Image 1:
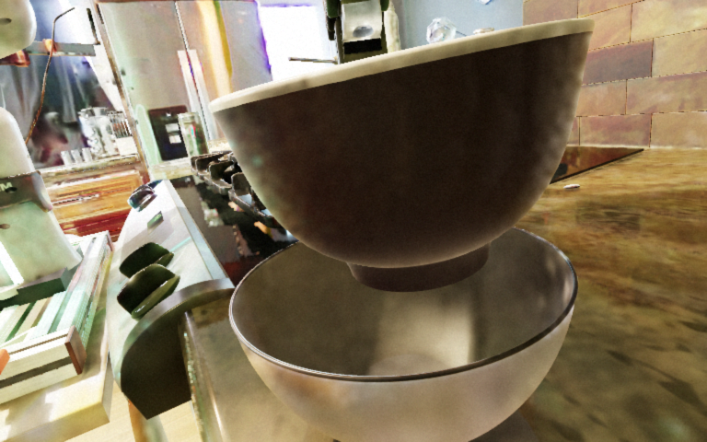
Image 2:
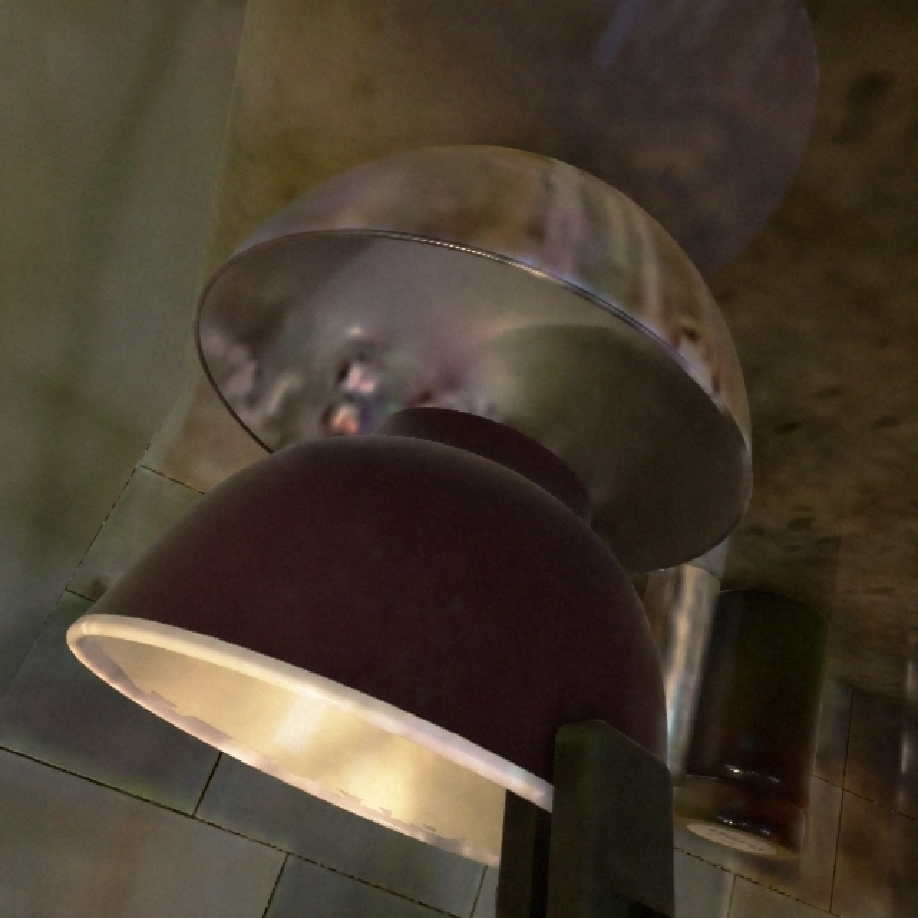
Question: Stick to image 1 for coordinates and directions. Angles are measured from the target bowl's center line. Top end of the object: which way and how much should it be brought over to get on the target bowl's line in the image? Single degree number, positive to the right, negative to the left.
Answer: 3°

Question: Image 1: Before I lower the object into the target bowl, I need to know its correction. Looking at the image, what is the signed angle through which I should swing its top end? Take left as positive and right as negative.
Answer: -3°

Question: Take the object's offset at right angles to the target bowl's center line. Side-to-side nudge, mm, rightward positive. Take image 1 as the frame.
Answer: -10 mm

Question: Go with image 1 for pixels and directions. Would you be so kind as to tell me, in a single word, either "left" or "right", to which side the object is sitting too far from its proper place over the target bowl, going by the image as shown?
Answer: right
